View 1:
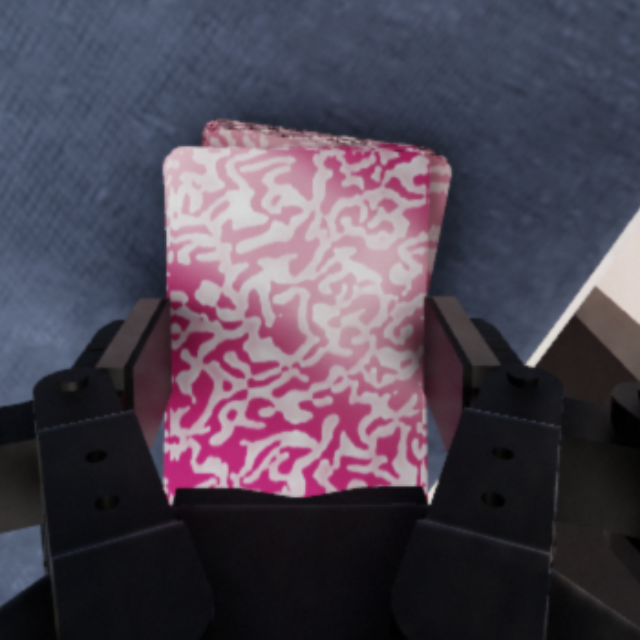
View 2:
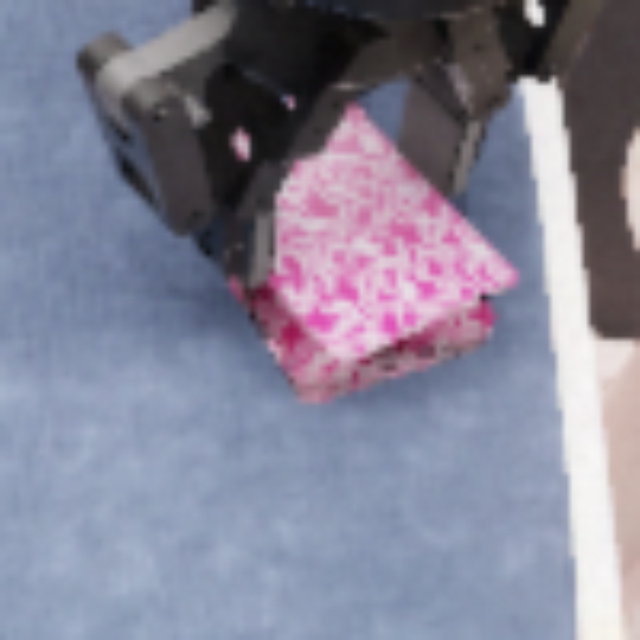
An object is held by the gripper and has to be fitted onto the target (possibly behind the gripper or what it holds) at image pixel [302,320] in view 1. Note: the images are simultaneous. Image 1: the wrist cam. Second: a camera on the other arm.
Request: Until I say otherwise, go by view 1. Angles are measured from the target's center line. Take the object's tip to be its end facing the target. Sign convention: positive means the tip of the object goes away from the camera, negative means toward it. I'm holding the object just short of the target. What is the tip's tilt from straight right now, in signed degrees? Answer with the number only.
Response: 7.3
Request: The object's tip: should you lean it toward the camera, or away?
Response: toward
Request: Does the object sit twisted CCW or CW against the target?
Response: It sits twisted 10.0° CCW.
